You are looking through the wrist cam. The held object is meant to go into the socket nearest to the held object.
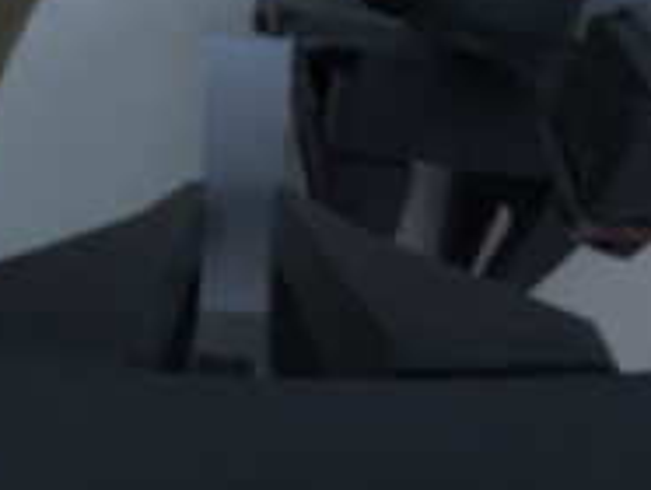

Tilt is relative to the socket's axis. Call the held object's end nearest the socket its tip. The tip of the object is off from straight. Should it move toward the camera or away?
toward
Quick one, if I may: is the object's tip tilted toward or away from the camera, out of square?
Away
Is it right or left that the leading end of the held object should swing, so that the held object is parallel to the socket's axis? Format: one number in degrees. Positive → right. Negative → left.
-6
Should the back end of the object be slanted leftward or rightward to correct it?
It should be slanted rightward.
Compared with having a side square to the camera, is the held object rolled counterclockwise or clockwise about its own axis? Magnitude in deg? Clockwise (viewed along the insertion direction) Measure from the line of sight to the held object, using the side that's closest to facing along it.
1° counterclockwise
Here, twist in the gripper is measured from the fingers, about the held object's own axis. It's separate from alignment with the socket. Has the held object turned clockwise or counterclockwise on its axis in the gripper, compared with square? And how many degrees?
1° clockwise
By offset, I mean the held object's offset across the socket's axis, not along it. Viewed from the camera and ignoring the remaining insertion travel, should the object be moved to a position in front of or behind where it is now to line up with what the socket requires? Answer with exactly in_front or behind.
behind
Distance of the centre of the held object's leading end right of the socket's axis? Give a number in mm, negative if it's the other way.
+0.8
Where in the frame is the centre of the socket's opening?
(214,365)
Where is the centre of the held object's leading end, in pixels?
(231,300)
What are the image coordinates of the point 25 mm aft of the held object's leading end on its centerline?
(240,180)
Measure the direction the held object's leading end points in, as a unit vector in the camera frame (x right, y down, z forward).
[-0.05, 0.92, 0.38]
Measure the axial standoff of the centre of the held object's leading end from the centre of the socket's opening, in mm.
16.7
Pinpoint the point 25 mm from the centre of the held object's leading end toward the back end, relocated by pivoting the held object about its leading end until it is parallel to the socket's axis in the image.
(257,170)
